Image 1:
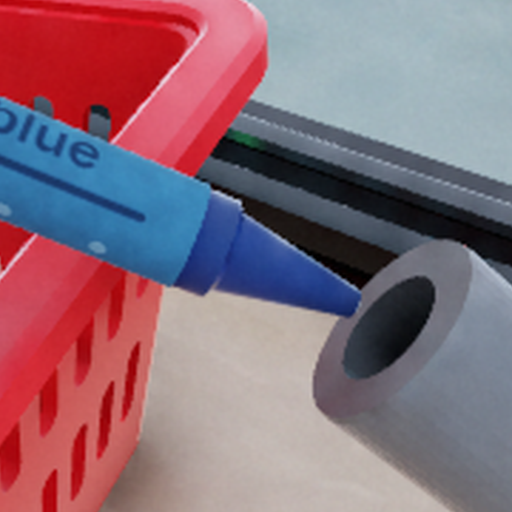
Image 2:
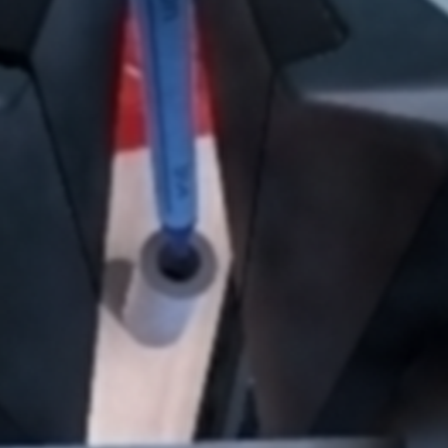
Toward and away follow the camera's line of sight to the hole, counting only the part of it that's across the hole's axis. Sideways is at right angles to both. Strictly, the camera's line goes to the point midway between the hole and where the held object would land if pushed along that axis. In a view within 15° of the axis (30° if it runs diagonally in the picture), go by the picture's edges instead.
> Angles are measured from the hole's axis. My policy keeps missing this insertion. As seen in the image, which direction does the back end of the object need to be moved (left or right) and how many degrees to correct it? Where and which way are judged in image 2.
Right, 15 degrees

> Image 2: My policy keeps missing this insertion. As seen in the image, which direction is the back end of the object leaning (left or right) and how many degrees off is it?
Left, 15 degrees

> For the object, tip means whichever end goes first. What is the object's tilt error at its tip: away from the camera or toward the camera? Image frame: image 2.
The tip is off by 8° toward the camera.

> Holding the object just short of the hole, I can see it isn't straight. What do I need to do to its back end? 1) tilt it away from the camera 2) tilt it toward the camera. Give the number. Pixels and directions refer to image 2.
2
